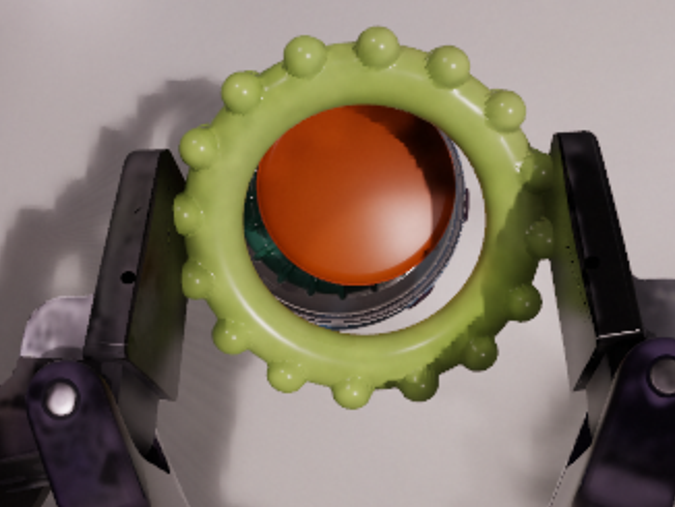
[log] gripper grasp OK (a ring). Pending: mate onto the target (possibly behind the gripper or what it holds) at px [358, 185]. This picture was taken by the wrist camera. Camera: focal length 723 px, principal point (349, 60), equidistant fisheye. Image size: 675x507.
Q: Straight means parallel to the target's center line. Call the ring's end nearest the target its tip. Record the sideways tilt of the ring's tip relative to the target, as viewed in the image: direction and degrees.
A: Right, 5°

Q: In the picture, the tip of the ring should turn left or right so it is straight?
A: left

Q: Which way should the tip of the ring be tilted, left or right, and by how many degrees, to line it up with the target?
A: Left, 5 degrees

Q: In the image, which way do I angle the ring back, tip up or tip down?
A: Tip down

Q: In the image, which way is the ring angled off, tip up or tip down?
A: Tip up

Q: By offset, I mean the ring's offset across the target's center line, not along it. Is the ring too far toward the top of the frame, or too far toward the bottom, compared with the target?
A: Too far toward the bottom

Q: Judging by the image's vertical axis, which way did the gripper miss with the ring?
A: Down

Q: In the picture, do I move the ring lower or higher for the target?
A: Move it higher in the picture.
